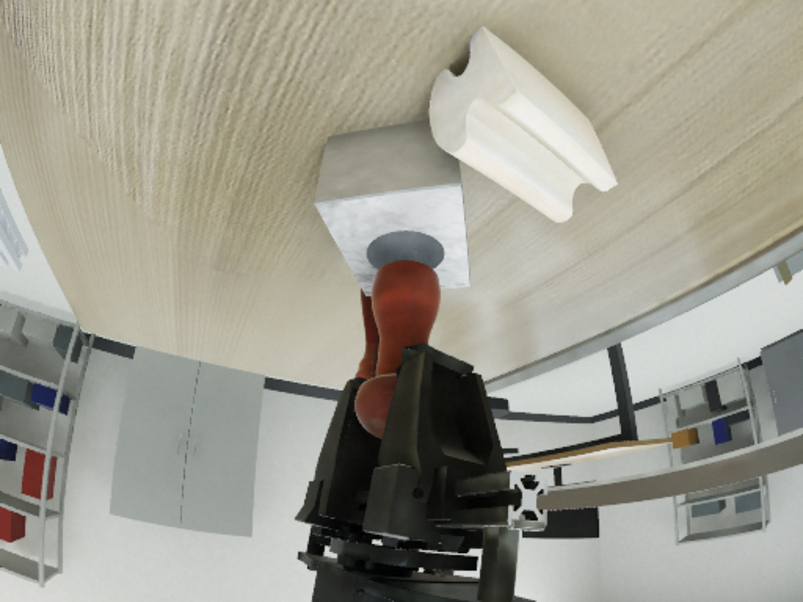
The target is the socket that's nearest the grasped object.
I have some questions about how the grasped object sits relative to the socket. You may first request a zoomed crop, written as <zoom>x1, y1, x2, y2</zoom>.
<zoom>310, 170, 530, 390</zoom>
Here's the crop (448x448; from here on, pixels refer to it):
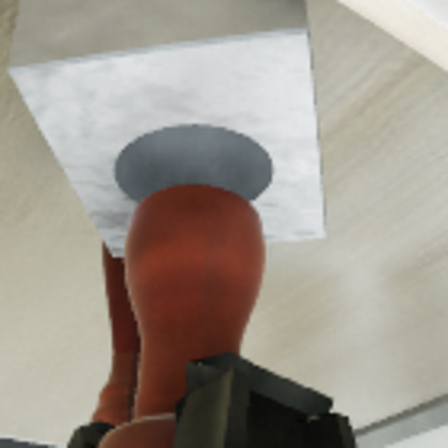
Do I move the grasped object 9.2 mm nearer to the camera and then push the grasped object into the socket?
No. Swing the grasped object's rear end 2° to the right and 5° further from the camera, pivoting on its leading end. Then make that move, and push it straight in.
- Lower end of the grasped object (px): (196, 222)
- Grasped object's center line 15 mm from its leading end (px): (193, 295)
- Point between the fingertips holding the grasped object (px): (191, 410)
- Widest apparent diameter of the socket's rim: 160 px
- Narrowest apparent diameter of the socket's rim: 91 px
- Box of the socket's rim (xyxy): [113, 124, 273, 215]
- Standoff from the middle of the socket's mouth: 4.2 mm
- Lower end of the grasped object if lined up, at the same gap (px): (193, 194)
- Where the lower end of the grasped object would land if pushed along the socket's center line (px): (196, 203)
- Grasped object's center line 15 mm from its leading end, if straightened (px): (196, 298)
